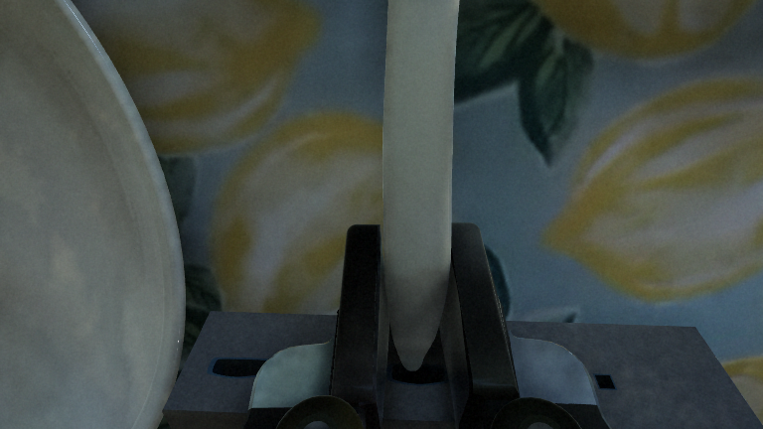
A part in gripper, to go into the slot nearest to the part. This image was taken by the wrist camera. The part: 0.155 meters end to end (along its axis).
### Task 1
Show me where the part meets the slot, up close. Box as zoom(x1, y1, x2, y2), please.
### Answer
zoom(370, 240, 540, 410)
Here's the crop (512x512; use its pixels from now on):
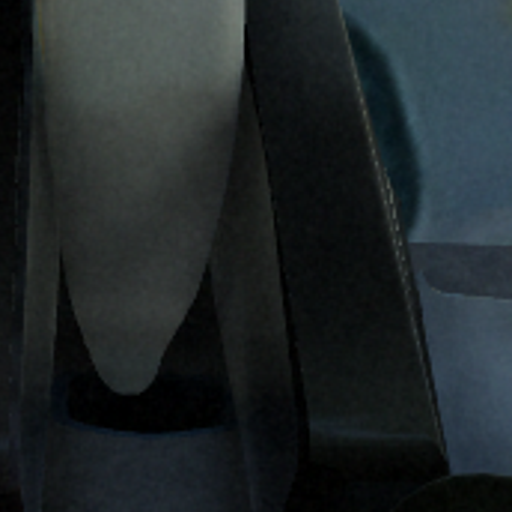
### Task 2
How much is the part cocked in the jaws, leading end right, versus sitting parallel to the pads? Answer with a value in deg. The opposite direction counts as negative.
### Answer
-1
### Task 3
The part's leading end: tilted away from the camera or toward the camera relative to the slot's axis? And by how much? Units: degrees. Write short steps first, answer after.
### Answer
Leading end at (126, 378)
30 mm back along its center line: (141, 62)
If it were straight, that would be at (142, 71)
The difference has a component of 9.5 px away from the camera
At about 11.22 px/mm, that's 9.5 / 11.22 = 0.8 mm
Its rear end leans asin(0.8 / 30) = 2° that way, so its leading end points toward the camera
Final answer: Toward, 2 degrees
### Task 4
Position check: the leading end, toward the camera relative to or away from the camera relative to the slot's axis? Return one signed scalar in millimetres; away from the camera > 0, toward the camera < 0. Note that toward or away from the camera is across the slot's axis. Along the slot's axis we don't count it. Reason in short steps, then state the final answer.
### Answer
Leading end at (126, 378), slot at (147, 405)
Gap along the axis ≈ 0.8 mm
Pushed straight in, it lands at (126, 384)
Its miss has a component of 18.5 px away from the camera
Scale that way ≈ 12.01 px/mm
Offset = 18.5 / 12.01 = 1.5 mm
Final answer: 1.5
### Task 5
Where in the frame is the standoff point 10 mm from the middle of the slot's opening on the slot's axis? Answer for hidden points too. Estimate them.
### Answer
(153, 317)
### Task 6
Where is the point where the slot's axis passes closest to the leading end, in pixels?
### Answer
(147, 399)
